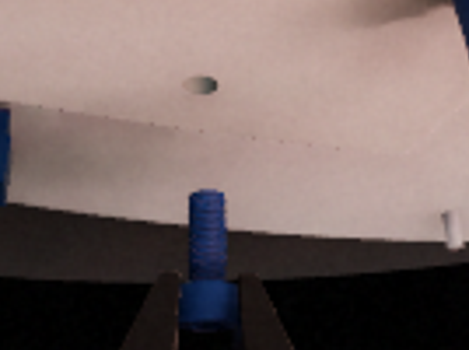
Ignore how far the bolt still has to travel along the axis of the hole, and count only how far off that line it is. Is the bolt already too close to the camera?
Yes
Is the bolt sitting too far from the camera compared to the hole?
No
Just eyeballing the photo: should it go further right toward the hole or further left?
It should go further left.
